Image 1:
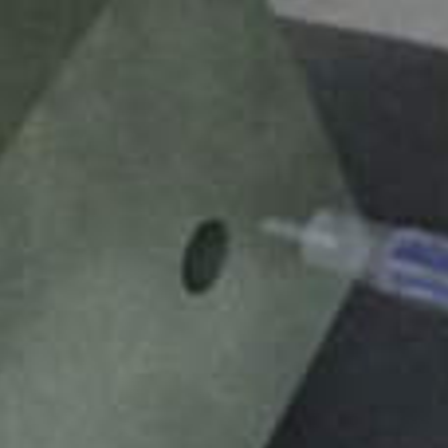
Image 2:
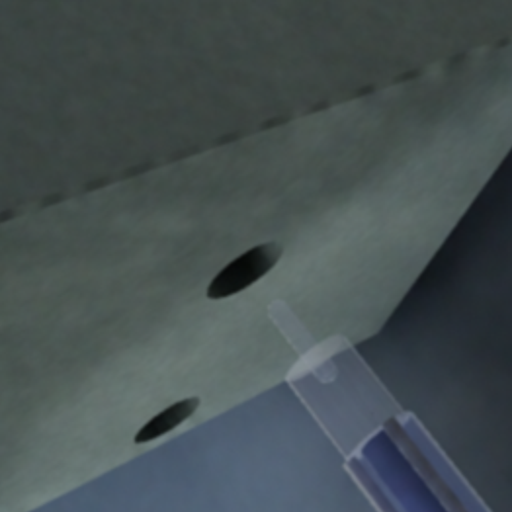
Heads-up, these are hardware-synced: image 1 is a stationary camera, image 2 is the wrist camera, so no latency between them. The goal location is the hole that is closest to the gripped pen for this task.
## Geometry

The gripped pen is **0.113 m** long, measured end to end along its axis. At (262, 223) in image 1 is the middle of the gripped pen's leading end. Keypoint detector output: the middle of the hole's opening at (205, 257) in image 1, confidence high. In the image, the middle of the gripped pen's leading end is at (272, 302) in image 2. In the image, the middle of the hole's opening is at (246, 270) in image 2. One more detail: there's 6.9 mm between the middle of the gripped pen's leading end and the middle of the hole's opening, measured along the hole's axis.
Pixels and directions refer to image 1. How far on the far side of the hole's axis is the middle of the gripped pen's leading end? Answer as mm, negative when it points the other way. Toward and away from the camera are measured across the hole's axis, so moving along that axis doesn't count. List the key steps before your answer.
Image 1: leading end at (262, 223), hole at (205, 257)
Image 2: leading end at (272, 302), hole at (246, 270)
Let g be the gap along the axis, d the offset away from image 1's camera, and s the offset downward in image 1
s ≈ -6.4 mm
In image 1 it looks 5.5 mm out along the axis: 0.85 g + 0.52 d + 0.01 s = 5.5
In image 2 it looks 0.3 mm across the axis (right is positive): 0.99 d - 0.14 s = 0.3
Solving: g = 6.9 mm, d = -0.6 mm
Answer: -0.6

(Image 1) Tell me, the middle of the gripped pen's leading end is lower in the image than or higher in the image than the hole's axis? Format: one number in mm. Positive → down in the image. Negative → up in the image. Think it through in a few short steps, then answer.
Leading end at (262, 223), hole at (205, 257)
Gap along the axis ≈ 6.9 mm
Pushed straight in, it lands at (218, 210)
Its miss has a component of 48.7 px up in the image
Scale that way ≈ 7.63 px/mm
Offset = 48.7 / 7.63 = 6.4 mm
Answer: -6.4

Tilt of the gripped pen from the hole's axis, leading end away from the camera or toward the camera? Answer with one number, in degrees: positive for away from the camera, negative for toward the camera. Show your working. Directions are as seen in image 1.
Leading end at (262, 223)
20 mm back along its center line: (406, 264)
If it were straight, that would be at (402, 268)
The difference has a component of 2.9 px away from the camera
At about 3.04 px/mm, that's 2.9 / 3.04 = 1.0 mm
Its tail end leans asin(1.0 / 20) = 3° that way, so its leading end points toward the camera
Answer: -3

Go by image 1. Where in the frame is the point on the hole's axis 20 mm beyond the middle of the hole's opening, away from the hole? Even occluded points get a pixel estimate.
(338, 302)

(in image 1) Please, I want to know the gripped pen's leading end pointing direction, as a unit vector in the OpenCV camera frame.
[-0.83, -0.31, 0.46]

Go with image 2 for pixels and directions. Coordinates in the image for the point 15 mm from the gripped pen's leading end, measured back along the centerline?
(357, 412)

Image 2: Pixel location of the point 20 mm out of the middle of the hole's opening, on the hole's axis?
(345, 413)

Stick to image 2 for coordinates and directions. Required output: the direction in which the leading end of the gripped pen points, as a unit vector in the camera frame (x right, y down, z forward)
[-0.61, -0.71, 0.35]

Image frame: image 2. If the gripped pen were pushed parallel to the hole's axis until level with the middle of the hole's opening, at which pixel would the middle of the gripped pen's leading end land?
(237, 252)
